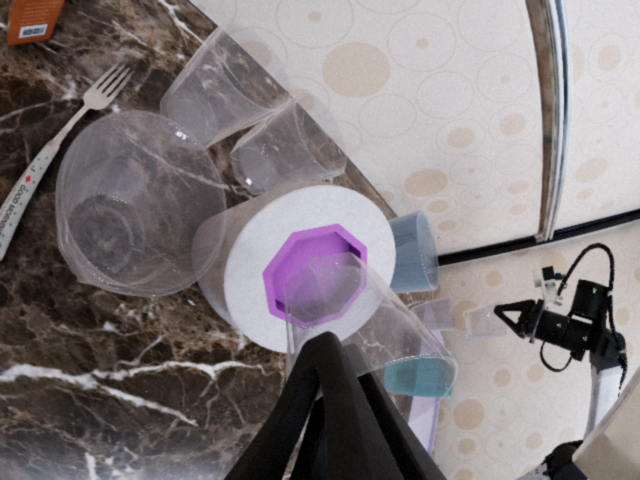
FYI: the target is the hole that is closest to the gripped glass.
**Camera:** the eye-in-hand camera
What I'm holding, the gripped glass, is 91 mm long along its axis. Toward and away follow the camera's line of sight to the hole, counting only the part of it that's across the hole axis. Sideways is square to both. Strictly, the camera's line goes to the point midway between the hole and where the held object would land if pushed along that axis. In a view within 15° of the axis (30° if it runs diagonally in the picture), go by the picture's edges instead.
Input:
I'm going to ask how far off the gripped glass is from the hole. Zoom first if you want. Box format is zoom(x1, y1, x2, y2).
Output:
zoom(210, 180, 420, 390)
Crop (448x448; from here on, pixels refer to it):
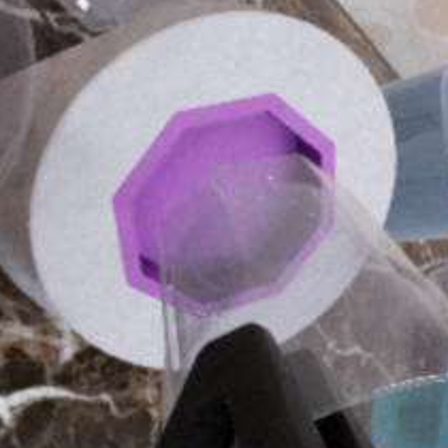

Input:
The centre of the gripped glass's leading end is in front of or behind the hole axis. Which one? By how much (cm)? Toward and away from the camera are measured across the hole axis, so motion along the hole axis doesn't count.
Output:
Behind, 0.50 cm

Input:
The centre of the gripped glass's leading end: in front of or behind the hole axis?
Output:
Behind

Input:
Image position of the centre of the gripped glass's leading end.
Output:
[257, 240]

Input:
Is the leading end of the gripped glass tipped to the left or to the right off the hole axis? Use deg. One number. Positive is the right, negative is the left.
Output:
13

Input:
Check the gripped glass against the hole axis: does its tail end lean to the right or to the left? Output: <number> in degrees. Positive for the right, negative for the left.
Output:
-13

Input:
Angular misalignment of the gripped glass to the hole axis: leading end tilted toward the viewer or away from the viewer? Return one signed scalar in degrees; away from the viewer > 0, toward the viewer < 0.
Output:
-2

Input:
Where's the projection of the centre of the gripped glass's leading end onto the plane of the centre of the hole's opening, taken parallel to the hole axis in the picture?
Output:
[241, 223]

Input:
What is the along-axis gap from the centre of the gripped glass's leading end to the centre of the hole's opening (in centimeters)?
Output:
1.24 cm

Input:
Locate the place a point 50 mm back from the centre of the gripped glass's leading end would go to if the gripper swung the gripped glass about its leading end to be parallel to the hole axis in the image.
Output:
[340, 330]

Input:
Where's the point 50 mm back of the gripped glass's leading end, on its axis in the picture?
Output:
[306, 359]

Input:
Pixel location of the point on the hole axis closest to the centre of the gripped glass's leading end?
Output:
[249, 230]

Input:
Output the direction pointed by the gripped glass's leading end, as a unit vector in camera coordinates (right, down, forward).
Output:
[-0.23, -0.48, 0.85]

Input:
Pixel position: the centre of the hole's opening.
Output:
[233, 213]
